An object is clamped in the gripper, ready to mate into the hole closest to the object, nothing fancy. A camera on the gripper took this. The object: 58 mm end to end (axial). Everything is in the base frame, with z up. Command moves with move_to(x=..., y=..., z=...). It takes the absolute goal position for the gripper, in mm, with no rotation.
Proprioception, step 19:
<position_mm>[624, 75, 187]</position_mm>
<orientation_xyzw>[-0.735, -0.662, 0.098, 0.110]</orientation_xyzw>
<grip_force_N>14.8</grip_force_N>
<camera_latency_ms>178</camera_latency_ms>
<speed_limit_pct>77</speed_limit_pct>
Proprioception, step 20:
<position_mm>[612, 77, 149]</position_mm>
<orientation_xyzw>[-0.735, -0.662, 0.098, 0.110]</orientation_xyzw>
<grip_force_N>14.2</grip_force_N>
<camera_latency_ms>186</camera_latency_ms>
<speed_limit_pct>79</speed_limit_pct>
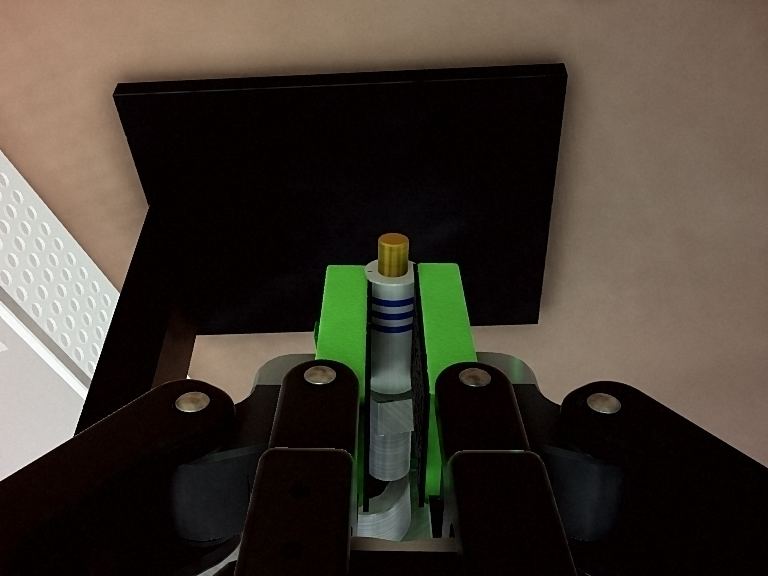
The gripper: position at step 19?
[624, 75, 187]
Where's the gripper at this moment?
[612, 77, 149]
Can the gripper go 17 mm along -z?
move_to(x=612, y=77, z=132)
